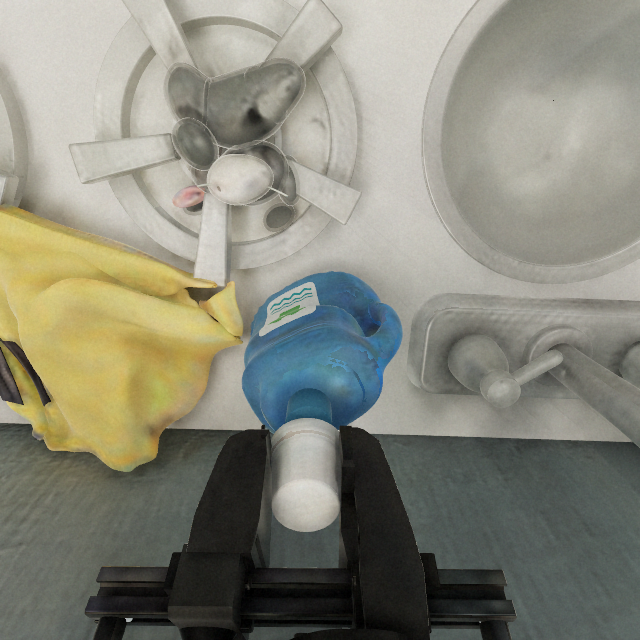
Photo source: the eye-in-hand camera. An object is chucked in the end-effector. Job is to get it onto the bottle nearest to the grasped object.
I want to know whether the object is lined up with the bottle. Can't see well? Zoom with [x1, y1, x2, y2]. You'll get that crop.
[220, 380, 390, 550]
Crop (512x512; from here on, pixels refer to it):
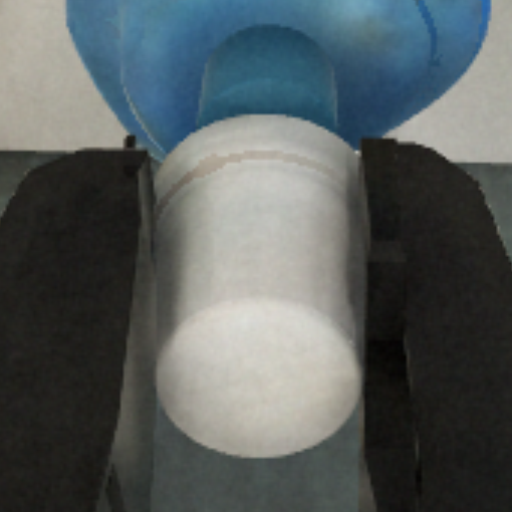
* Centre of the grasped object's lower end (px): (263, 208)
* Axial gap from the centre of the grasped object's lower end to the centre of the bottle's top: 1 mm
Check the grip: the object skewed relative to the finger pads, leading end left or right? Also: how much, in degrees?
1° left
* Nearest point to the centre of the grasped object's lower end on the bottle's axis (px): (266, 151)
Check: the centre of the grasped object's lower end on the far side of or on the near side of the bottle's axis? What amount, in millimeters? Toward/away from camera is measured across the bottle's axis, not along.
7 mm to the far side
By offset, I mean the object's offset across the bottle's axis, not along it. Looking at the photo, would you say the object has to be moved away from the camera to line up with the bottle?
No
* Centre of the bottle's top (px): (266, 143)
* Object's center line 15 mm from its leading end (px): (261, 310)
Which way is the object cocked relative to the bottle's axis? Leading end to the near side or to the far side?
Near side
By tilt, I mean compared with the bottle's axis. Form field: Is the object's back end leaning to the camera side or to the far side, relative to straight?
The back end leans 3° to the far side.
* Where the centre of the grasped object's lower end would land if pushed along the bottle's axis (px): (264, 199)
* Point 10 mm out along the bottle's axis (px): (264, 200)
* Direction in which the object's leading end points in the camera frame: [-0.01, -0.37, 0.93]
